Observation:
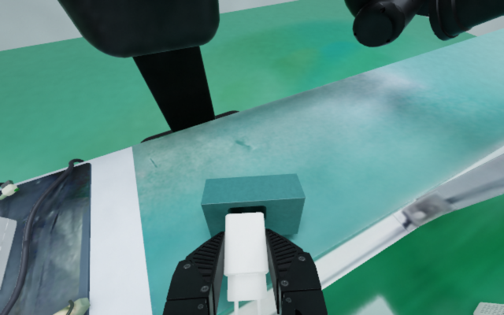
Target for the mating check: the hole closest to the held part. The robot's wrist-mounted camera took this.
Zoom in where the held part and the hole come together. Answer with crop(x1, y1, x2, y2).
crop(160, 115, 360, 315)
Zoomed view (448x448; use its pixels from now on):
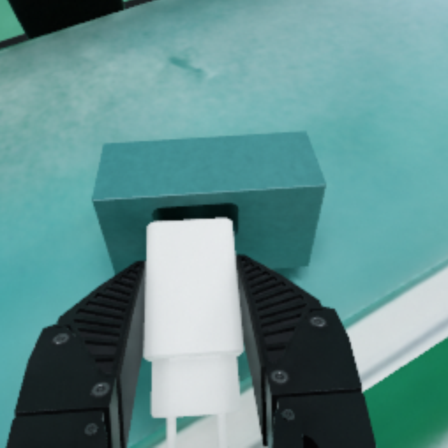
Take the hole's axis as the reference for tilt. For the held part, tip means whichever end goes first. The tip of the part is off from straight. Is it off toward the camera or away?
toward
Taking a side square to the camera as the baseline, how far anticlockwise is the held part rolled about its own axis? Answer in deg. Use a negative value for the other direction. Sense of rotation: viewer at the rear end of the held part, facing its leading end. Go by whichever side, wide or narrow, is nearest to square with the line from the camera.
1
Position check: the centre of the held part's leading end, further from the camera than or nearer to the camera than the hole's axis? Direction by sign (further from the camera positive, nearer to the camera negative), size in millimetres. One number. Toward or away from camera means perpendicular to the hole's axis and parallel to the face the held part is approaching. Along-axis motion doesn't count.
-2.9
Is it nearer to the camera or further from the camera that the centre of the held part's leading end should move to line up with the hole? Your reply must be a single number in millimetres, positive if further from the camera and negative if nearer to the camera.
2.9
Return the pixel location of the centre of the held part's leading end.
(190, 227)
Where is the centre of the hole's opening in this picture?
(196, 223)
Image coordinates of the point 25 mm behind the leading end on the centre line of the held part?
(192, 284)
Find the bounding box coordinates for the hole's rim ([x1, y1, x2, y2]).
[151, 202, 239, 242]
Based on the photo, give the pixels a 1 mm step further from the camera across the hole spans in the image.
1.3
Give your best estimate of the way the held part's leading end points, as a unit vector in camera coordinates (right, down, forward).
[-0.06, -0.81, 0.58]
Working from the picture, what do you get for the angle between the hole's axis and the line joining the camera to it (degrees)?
54
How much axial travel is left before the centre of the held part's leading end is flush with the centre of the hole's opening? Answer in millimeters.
4.3 mm
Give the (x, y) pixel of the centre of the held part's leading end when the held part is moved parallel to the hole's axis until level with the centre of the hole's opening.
(189, 219)
